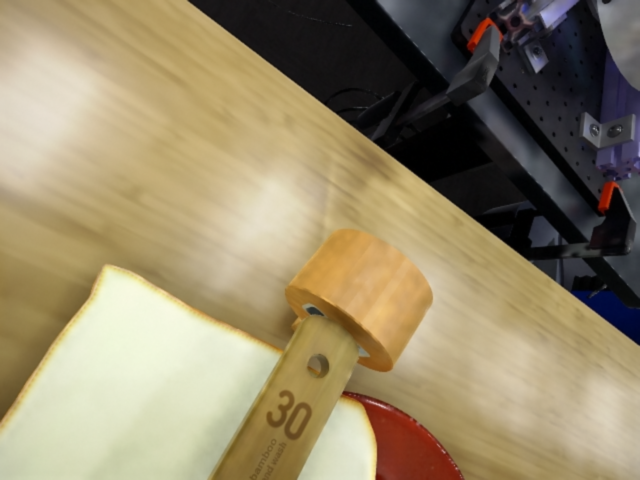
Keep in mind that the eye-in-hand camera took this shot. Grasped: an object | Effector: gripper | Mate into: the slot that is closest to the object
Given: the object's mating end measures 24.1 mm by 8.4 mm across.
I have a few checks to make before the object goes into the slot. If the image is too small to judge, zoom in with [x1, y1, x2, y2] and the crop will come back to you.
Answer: [150, 160, 470, 480]
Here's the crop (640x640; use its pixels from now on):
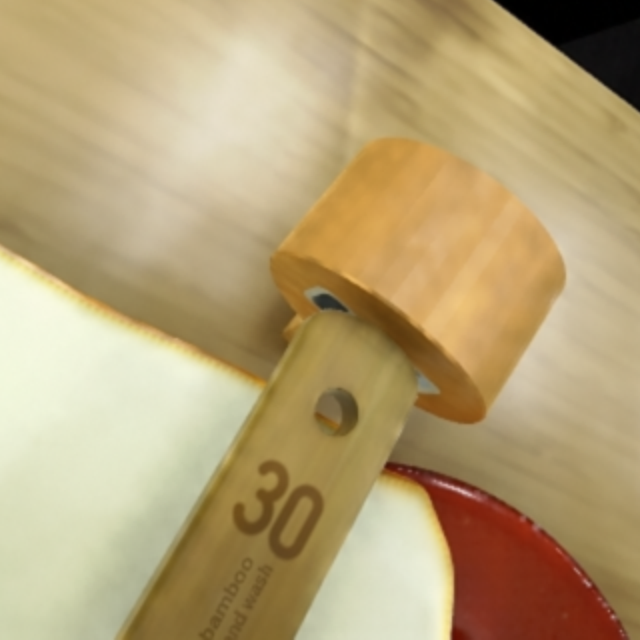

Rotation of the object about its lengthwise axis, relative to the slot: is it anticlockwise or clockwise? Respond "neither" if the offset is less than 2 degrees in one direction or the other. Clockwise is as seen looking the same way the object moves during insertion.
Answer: anticlockwise

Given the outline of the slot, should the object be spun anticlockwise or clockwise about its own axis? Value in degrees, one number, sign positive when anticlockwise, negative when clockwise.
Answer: -4

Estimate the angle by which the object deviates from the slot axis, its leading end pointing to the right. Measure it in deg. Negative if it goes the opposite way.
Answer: -6

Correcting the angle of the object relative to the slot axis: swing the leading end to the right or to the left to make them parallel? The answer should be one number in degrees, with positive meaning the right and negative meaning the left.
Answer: 6

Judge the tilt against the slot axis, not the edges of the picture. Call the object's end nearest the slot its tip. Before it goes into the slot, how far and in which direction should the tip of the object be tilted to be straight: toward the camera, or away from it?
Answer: 3° toward the camera

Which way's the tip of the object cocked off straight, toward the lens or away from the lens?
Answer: Away

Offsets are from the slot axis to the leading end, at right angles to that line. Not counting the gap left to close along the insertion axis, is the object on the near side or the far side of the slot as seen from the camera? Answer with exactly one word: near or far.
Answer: near

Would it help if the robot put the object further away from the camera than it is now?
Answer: Yes
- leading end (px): [374, 330]
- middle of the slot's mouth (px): [370, 341]
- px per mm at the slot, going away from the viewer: 1.3
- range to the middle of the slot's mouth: 16.0 cm
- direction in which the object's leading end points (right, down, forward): [0.50, -0.72, 0.48]
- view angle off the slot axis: 75 degrees
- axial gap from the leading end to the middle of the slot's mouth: 2 mm
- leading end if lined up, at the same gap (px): [363, 350]
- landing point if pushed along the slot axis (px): [381, 321]
